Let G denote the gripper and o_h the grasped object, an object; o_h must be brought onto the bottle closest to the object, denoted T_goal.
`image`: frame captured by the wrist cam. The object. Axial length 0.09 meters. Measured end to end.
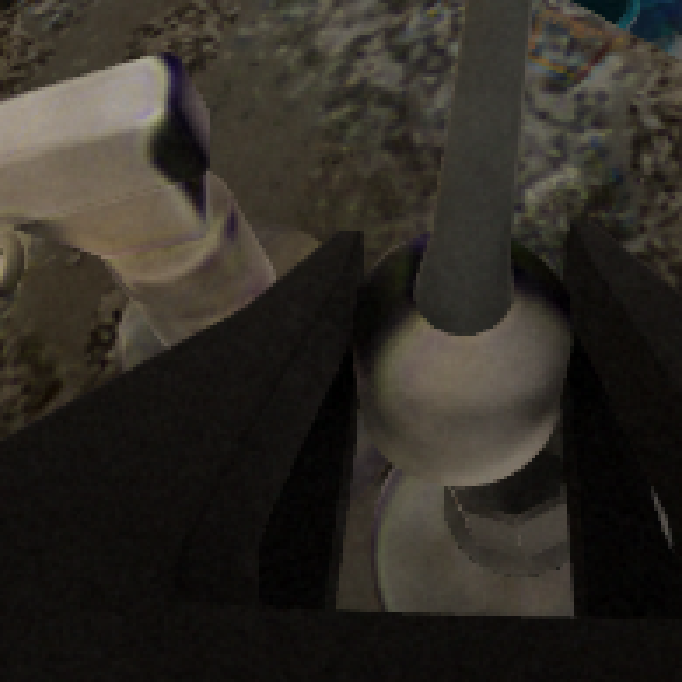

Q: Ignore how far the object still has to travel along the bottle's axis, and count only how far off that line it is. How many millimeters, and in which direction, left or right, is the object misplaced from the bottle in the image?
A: 4.2 mm, left

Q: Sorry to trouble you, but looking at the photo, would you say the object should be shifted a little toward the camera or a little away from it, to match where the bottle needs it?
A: toward
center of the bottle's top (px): (511, 457)
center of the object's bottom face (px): (458, 395)
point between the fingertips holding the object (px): (463, 271)
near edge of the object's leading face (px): (484, 484)
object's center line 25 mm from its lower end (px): (464, 283)
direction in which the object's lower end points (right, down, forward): [-0.01, 0.49, 0.87]
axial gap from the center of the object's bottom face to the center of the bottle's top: 1.69 cm
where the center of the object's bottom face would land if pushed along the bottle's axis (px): (477, 448)
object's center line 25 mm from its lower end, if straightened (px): (423, 289)
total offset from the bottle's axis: 0.51 cm
